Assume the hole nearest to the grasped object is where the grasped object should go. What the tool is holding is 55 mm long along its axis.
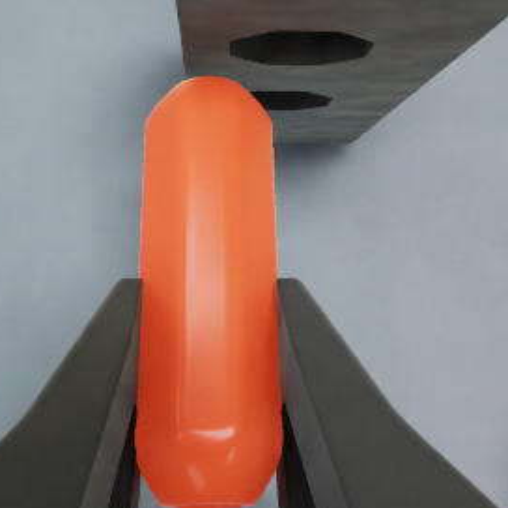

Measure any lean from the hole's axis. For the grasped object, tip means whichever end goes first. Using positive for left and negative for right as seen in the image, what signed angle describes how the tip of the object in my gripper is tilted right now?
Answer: 2°
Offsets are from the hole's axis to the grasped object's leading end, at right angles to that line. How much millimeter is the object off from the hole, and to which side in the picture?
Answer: 13.4 mm to the left
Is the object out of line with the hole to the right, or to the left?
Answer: left
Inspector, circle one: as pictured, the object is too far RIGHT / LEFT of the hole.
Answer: Left
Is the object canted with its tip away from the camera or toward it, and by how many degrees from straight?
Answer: Tip away from the camera, 19°
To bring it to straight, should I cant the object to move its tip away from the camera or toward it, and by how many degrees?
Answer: Tip toward the camera, 19°
